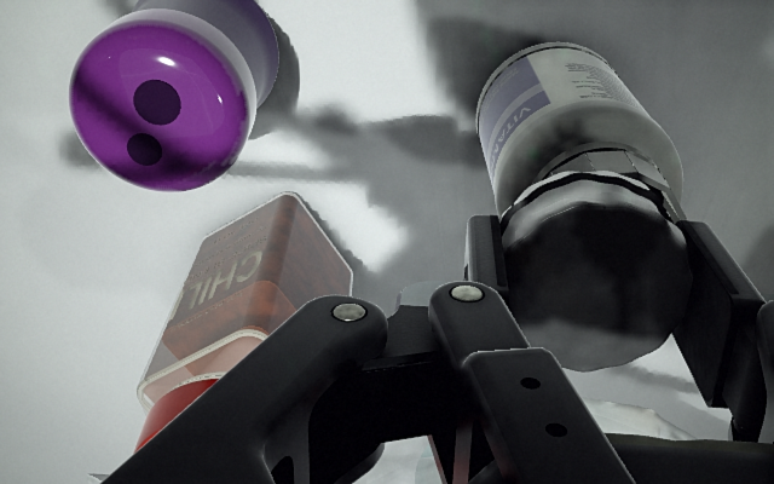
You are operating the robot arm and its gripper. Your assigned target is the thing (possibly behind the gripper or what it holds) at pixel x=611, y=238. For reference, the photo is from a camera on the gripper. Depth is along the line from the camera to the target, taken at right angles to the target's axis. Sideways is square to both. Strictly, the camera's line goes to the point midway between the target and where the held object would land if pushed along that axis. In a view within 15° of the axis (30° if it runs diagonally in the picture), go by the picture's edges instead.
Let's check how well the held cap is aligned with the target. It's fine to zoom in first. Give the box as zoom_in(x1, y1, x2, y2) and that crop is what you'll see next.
zoom_in(390, 100, 730, 440)
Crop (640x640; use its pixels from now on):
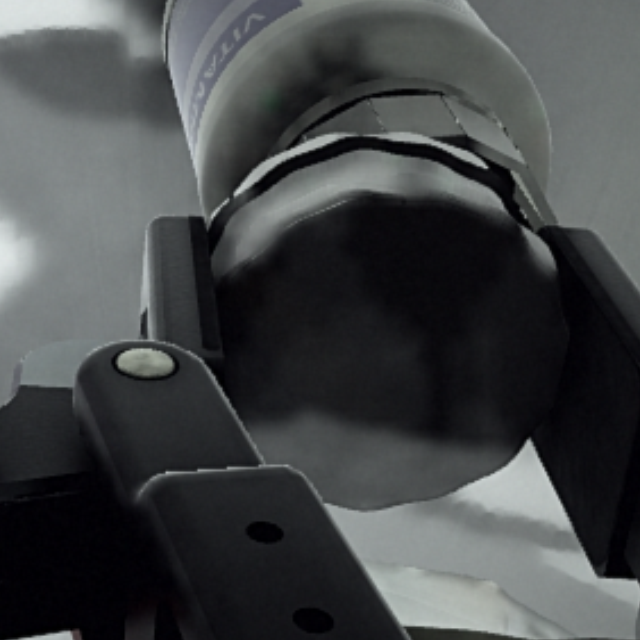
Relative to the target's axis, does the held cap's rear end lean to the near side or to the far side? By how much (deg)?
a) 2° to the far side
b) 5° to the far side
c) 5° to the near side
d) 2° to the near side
c
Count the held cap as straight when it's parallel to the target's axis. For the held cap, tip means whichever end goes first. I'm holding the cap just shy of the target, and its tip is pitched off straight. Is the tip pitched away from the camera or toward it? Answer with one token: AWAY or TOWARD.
AWAY
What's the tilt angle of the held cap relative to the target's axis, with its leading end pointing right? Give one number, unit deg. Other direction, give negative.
+1
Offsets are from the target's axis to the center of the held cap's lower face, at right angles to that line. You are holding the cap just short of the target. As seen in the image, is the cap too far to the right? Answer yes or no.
No
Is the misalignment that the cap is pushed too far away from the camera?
No
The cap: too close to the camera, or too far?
Too close
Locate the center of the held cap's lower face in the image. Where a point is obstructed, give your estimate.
(360, 295)
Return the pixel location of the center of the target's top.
(416, 260)
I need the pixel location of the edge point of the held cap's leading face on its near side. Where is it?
(291, 146)
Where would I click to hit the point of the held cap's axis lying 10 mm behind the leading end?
(375, 337)
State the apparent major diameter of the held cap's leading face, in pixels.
359 px
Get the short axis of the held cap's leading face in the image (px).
309 px
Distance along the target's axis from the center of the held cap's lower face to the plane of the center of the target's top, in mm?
12.1 mm
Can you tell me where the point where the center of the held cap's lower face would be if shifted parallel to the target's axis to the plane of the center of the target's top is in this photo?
(339, 243)
